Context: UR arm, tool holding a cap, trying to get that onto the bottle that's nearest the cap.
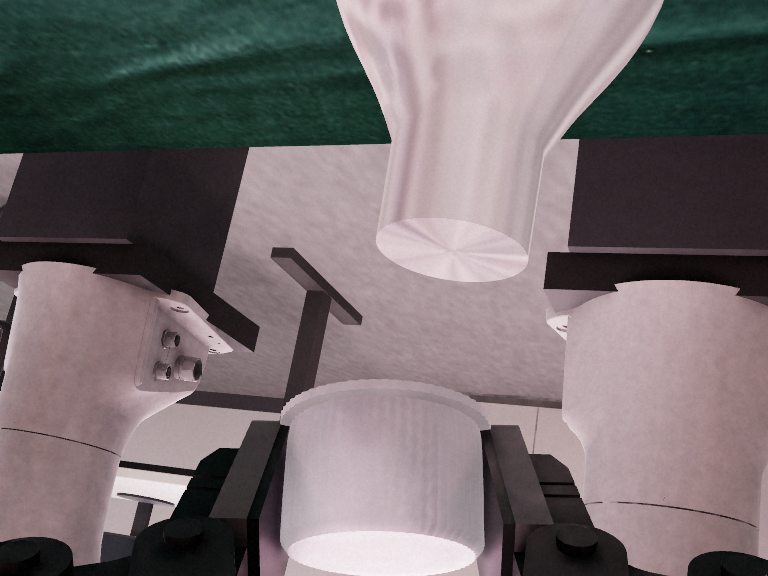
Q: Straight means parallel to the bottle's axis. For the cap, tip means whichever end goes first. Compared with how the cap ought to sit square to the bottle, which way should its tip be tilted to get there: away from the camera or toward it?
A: Toward it

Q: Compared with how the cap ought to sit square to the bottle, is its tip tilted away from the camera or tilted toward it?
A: Away from the camera

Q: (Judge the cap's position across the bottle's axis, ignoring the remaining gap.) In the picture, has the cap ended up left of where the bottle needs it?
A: Yes

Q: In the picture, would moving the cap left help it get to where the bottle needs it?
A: No

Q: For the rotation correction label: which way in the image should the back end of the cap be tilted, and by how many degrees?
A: Left, 7.8°

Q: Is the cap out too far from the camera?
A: Yes
